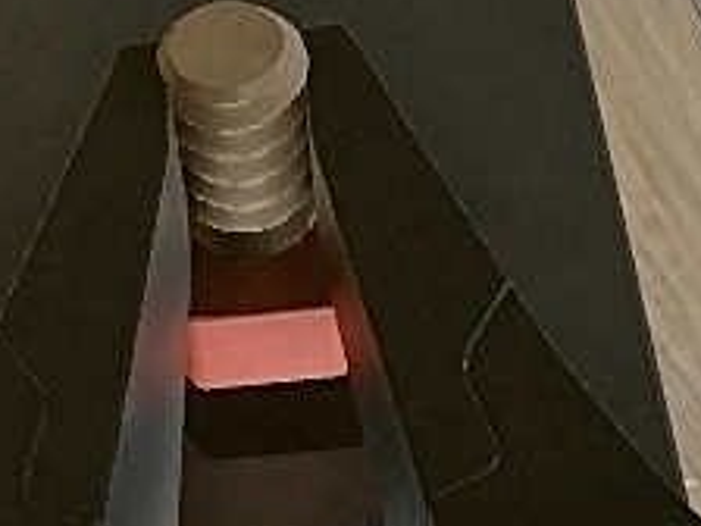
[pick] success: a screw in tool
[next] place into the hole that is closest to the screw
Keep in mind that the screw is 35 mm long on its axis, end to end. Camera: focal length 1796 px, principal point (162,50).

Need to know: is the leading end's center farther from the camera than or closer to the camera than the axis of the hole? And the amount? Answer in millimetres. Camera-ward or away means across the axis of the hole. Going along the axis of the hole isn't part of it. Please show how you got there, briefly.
Leading end at (262,278), hole at (273,320)
Gap along the axis ≈ 4.5 mm
Pushed straight in, it lands at (264,298)
Its miss has a component of 23.2 px farther from the camera
Scale that way ≈ 9.27 px/mm
Offset = 23.2 / 9.27 = 2.5 mm
=> 2.5 mm farther
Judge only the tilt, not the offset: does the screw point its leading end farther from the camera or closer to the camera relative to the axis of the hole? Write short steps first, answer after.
Leading end at (262,278)
30 mm back along its center line: (235,80)
If it were straight, that would be at (244,120)
The difference has a component of 42.1 px farther from the camera
At about 10.15 px/mm, that's 42.1 / 10.15 = 4.1 mm
Its rear end leans asin(4.1 / 30) = 8° that way, so its leading end points closer to the camera
=> closer
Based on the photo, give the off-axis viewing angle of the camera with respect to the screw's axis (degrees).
34
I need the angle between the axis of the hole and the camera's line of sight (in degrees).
25
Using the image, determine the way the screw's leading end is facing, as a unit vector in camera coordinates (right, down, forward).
[0.12, 0.65, 0.75]
